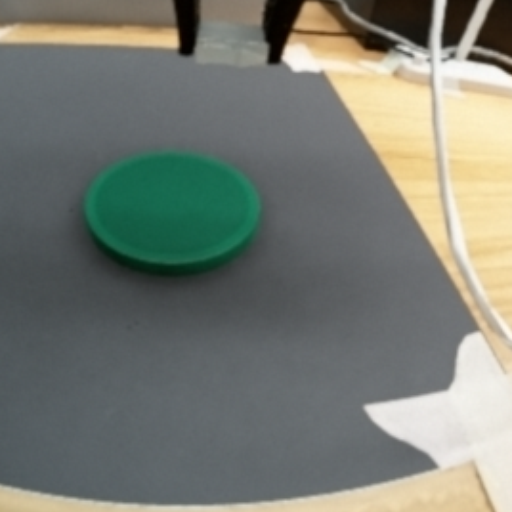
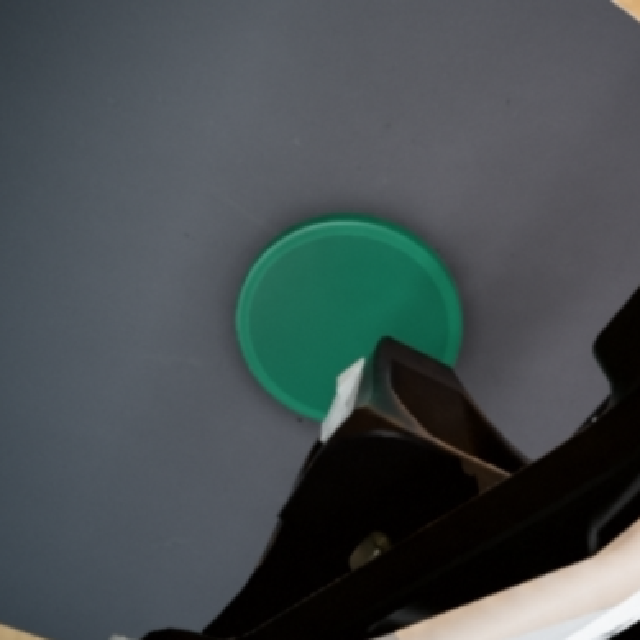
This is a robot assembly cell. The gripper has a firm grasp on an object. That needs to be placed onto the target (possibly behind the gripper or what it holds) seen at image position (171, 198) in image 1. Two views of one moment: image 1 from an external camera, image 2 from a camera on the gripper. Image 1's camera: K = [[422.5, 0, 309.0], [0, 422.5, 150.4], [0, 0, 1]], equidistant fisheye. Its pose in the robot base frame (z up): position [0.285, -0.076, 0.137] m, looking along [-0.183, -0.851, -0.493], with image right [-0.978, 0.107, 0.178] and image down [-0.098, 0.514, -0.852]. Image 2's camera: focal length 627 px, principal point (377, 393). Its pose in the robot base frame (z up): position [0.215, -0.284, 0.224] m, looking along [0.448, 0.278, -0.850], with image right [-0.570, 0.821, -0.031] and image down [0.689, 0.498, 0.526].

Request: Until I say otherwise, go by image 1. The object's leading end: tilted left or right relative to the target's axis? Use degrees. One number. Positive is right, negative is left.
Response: 0
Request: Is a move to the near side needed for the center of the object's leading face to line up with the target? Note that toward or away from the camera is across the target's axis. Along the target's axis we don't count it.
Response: No
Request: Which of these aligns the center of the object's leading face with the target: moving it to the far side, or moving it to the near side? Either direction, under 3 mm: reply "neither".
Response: Far side
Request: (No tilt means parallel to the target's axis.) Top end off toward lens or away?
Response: toward
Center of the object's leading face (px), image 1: (230, 53)
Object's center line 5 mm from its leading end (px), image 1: (231, 41)
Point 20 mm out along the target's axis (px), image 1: (171, 163)
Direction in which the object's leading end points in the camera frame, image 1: [-0.19, 0.82, 0.54]
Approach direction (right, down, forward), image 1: [-0.18, 0.85, 0.49]
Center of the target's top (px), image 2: (348, 333)
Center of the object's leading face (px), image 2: (386, 407)
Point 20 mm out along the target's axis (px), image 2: (344, 358)
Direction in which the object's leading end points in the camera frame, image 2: [-0.02, -0.55, 0.83]
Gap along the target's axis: 76.1 mm
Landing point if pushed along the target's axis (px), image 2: (390, 294)
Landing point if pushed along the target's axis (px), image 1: (216, 207)
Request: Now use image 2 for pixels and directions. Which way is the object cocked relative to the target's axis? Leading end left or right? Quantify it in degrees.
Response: 3° left
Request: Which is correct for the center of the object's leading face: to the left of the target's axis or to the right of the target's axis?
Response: Right
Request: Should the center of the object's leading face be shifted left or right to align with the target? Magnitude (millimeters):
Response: 14.0 mm left
